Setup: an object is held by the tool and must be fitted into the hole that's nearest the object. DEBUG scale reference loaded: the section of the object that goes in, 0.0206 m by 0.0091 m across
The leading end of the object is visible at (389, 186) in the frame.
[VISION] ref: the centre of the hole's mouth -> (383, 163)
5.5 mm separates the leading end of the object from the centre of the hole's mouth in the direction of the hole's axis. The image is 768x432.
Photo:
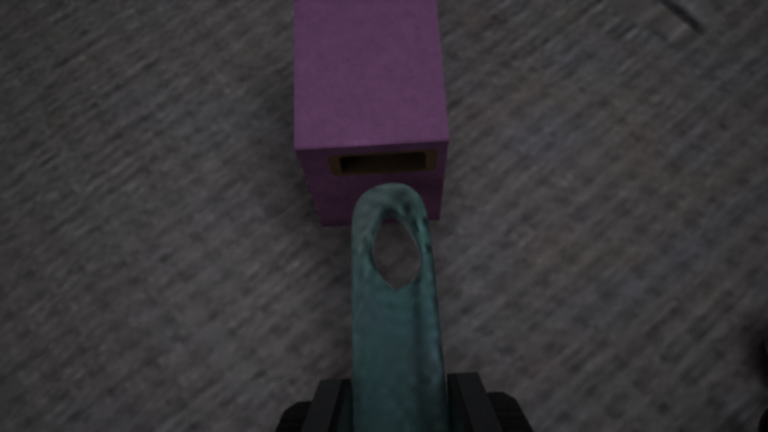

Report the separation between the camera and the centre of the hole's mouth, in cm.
16.9 cm
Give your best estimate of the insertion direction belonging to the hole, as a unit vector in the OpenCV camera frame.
[-0.05, -0.93, 0.36]
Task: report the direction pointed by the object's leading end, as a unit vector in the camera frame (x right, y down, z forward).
[-0.05, -0.96, 0.26]
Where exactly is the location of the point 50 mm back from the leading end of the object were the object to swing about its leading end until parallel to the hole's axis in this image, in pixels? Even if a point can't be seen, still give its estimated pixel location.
(401, 391)
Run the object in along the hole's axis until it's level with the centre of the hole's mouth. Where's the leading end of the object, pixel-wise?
(388, 167)
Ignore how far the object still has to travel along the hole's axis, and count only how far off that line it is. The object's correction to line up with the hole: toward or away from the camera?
Toward
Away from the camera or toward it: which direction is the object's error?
Away from the camera.
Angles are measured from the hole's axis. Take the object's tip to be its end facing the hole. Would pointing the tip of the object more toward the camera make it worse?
Yes
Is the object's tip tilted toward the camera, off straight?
Yes.
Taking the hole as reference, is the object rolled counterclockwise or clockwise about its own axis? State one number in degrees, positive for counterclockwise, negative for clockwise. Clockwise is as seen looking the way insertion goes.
0
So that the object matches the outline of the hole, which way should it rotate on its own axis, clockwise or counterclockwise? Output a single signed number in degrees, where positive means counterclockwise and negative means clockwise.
0
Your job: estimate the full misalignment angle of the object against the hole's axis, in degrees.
6 degrees
